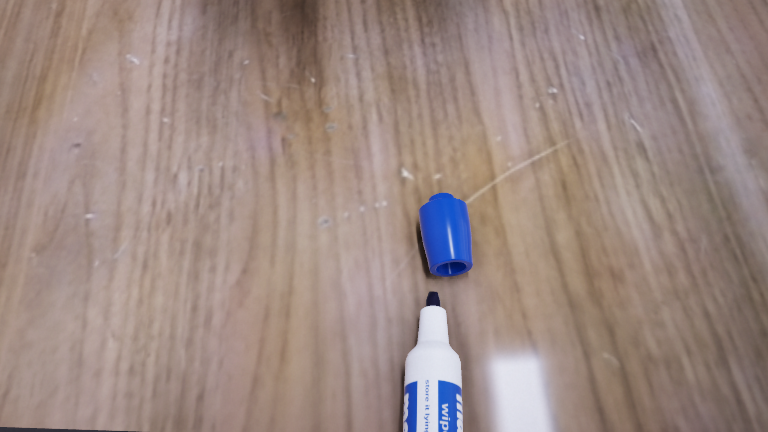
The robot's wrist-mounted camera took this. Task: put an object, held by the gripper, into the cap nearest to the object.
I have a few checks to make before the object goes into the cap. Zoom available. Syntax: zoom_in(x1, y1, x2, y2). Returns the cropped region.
zoom_in(360, 240, 530, 410)
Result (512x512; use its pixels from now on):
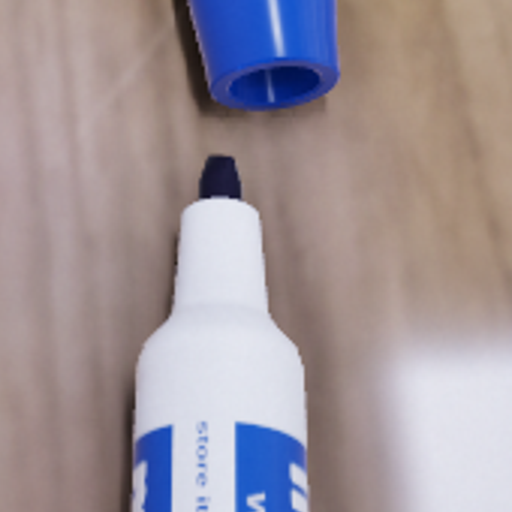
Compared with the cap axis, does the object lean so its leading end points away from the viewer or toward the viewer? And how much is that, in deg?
away, 9°
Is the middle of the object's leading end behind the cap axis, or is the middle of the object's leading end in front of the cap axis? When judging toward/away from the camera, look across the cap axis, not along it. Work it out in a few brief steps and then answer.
Leading end at (216, 150), cap at (275, 86)
Gap along the axis ≈ 5.3 mm
Pushed straight in, it lands at (210, 108)
Its miss has a component of 14.3 px away from the viewer
Scale that way ≈ 3.21 px/mm
Offset = 14.3 / 3.21 = 4.5 mm
Answer: behind
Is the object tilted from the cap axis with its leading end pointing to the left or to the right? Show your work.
Leading end at (216, 150)
30 mm back along its center line: (214, 396)
If it were straight, that would be at (248, 407)
The difference has a component of 30.7 px to the left
At about 9.22 px/mm, that's 30.7 / 9.22 = 3.3 mm
Its rear end leans asin(3.3 / 30) = 6° that way, so its leading end points to the right
Answer: right
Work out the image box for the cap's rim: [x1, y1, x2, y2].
[230, 67, 321, 104]
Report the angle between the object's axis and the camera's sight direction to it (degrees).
61°
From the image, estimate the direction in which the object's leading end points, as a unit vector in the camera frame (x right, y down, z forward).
[0.05, -0.81, 0.59]
